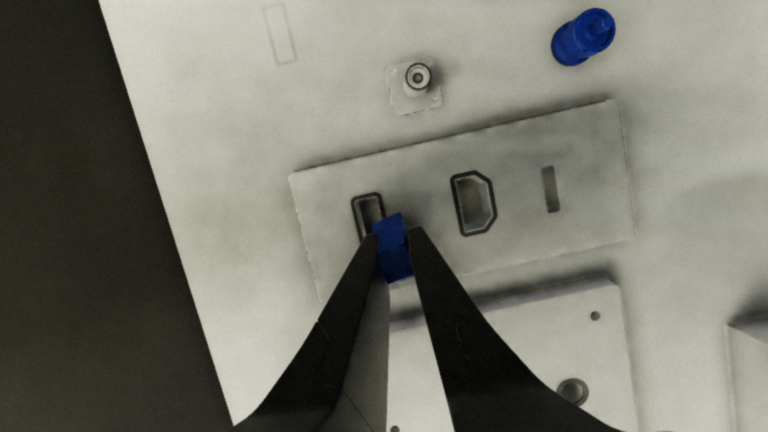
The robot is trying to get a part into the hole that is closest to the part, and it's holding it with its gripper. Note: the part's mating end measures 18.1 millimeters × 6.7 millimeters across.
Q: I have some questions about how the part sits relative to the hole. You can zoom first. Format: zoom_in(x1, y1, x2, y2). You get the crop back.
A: zoom_in(310, 160, 460, 310)
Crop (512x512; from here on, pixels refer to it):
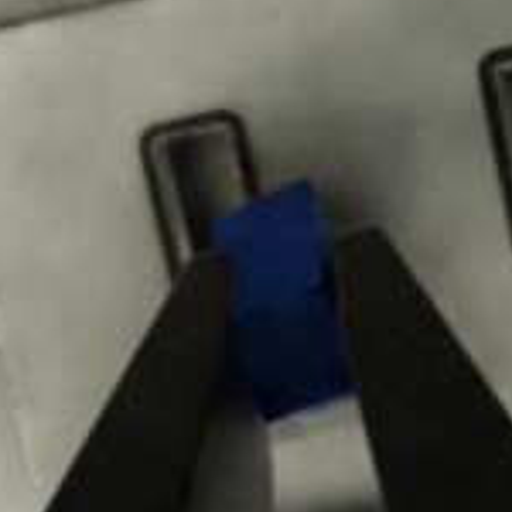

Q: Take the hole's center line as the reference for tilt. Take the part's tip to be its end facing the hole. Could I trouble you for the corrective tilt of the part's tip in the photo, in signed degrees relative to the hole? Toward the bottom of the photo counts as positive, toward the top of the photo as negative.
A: +4°

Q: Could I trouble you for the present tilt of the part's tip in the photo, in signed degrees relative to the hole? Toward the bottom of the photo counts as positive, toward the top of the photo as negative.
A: -4°

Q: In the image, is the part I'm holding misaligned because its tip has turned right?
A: Yes

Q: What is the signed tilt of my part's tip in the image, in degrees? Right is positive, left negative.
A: 7°

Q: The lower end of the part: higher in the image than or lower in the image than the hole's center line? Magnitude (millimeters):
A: Lower, 4 mm

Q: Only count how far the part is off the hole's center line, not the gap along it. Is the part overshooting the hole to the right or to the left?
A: right

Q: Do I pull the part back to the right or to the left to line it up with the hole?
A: left

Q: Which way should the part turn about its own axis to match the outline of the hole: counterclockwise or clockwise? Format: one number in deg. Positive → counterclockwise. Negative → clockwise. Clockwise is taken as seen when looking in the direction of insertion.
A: -11

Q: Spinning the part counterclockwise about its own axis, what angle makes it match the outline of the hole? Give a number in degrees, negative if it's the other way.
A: -11

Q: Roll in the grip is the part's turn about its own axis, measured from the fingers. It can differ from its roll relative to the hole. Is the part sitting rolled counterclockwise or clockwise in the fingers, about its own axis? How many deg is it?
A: Counterclockwise, 12°

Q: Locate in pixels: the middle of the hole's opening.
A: x=211, y=224

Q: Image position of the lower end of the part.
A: x=311, y=268

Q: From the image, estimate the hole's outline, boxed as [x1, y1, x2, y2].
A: [154, 125, 267, 321]

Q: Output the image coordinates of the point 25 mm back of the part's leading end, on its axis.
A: x=293, y=352

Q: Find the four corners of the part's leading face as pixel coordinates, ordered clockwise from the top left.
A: x=246, y=201, x=306, y=176, x=376, y=334, x=316, y=357

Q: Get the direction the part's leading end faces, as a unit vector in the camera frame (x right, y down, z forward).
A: [0.11, -0.22, 0.97]

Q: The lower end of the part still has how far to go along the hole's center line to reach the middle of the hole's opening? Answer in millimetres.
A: Hard to tell when looking along the axis: about 0 to 7 mm. A side view would settle it.

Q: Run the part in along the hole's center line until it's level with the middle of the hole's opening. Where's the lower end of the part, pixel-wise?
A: x=310, y=262

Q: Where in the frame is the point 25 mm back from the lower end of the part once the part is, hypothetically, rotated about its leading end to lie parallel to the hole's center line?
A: x=327, y=332
